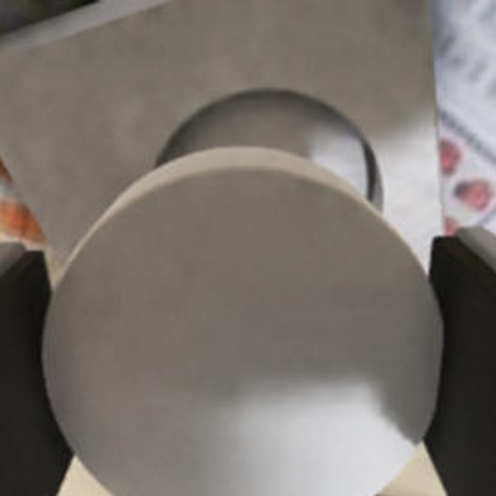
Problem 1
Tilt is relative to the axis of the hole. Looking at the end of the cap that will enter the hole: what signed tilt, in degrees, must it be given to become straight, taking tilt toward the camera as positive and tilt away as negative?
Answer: 17°
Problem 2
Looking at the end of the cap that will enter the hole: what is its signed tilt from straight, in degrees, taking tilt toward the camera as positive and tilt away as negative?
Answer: -17°
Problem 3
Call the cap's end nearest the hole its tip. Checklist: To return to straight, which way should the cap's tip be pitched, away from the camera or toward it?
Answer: The tip should be pitched 17° toward the camera.
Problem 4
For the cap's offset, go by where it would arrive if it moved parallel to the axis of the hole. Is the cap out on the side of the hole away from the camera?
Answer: No
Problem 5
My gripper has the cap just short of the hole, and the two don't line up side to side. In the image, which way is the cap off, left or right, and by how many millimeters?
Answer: Left, 5.5 mm
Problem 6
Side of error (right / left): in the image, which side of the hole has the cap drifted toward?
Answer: Left
